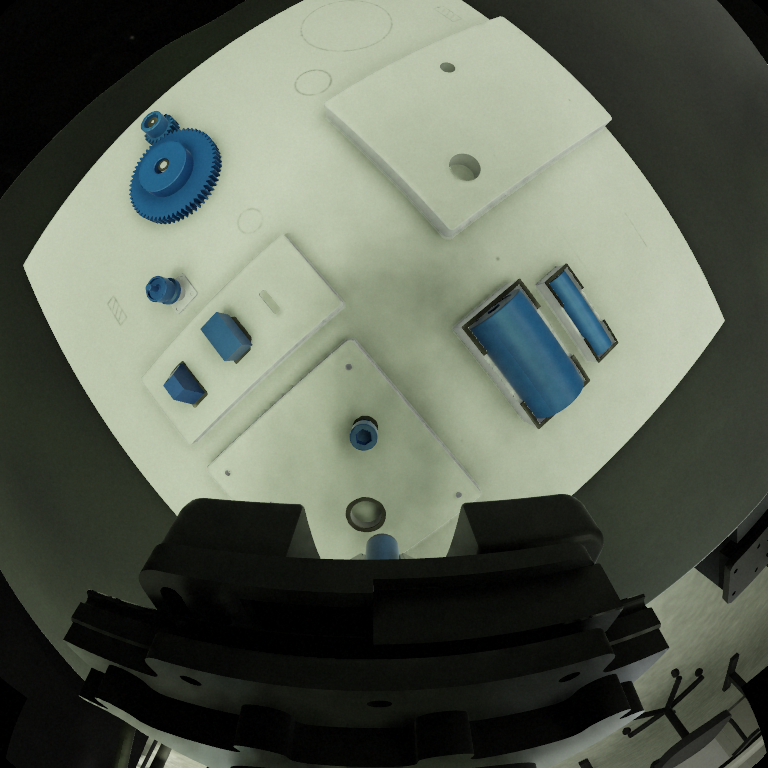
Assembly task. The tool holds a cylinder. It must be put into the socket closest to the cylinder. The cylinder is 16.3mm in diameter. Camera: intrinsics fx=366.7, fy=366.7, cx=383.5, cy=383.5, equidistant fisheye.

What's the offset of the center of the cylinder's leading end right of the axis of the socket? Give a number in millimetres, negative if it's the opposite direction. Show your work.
Leading end at (382, 547), socket at (366, 515)
Gap along the axis ≈ 20.7 mm
Pushed straight in, it lands at (381, 527)
Its miss has a component of 16.1 px right
Scale that way ≈ 1.83 px/mm
Offset = 16.1 / 1.83 = 8.8 mm
=> 8.8
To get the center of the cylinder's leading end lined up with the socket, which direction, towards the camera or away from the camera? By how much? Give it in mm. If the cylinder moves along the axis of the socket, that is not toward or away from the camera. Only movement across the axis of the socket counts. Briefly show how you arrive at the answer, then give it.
Leading end at (382, 547), socket at (366, 515)
Gap along the axis ≈ 20.7 mm
Pushed straight in, it lands at (381, 527)
Its miss has a component of 12.3 px away from the camera
Scale that way ≈ 1.58 px/mm
Offset = 12.3 / 1.58 = 7.8 mm
=> 7.8 mm towards
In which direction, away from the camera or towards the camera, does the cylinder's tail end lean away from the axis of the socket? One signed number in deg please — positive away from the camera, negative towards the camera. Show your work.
If it were straight, the cylinder would be seen about 32° from end-on
It's seen about 27° from end-on
Its tail end leans 32 - 27 = 5° towards the camera, so its leading end points away from the camera
=> -5
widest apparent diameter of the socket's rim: 32 px
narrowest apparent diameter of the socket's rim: 27 px
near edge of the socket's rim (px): (366, 501)
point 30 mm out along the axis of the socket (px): (364, 543)
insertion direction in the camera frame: [-0.01, -0.11, 0.99]
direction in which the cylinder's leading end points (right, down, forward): [-0.01, -0.02, 1.00]
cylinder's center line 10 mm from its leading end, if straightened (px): (382, 558)
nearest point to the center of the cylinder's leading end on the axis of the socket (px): (364, 533)
